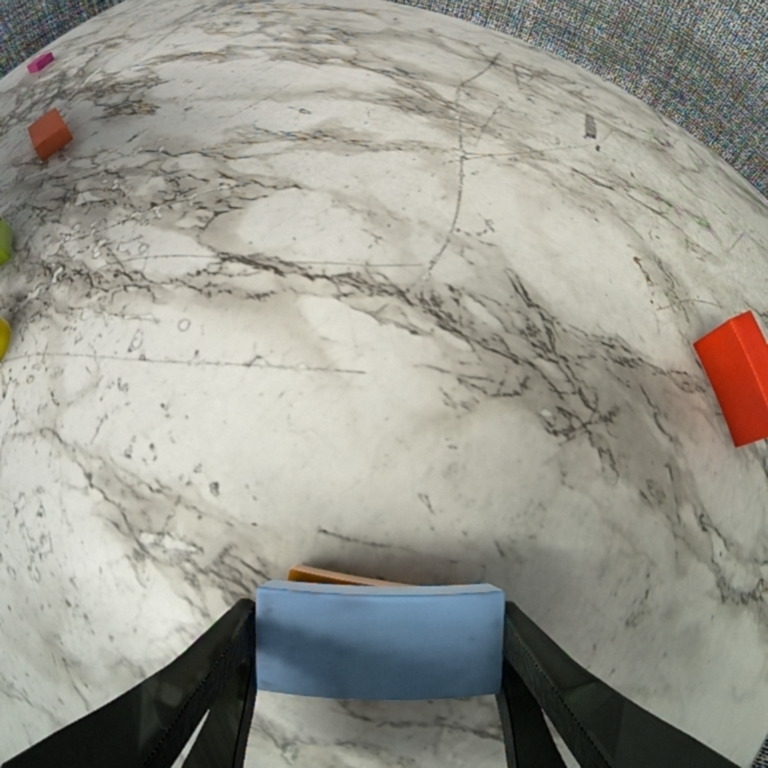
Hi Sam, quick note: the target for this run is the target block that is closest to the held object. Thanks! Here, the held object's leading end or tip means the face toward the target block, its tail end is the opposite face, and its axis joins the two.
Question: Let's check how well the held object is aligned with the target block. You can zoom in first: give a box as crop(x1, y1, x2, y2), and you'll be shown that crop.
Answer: crop(180, 398, 550, 768)
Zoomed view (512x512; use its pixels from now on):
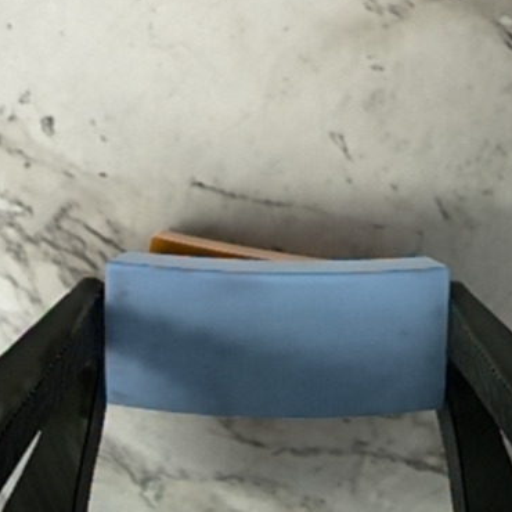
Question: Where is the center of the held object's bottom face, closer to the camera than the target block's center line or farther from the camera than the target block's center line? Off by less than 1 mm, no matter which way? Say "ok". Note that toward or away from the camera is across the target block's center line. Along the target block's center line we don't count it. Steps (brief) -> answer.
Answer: Leading end at (276, 327), target block at (275, 324)
Gap along the axis ≈ 7.8 mm
Pushed straight on, it lands at (273, 317)
Its miss has a component of 7.3 px closer to the camera
Scale that way ≈ 4.33 px/mm
Offset = 7.3 / 4.33 = 1.7 mm
So: closer
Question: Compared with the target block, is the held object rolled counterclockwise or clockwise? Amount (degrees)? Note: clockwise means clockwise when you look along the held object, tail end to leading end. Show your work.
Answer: Across its leading end, its midline runs from (125, 316) to (427, 321)
Matched to the target block, that would run from (127, 295) to (424, 343)
So it's rolled about 9° counterclockwise
So: 9° counterclockwise
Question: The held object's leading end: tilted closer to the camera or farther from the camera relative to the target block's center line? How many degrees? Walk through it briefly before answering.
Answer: If it were straight, the held object would be seen about 17° from end-on
It's seen about 16° from end-on
Its tail end leans 17 - 16 = 1° closer to the camera, so its leading end points farther from the camera
So: 1° farther
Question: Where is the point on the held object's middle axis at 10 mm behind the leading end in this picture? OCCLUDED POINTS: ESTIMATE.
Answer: (276, 342)
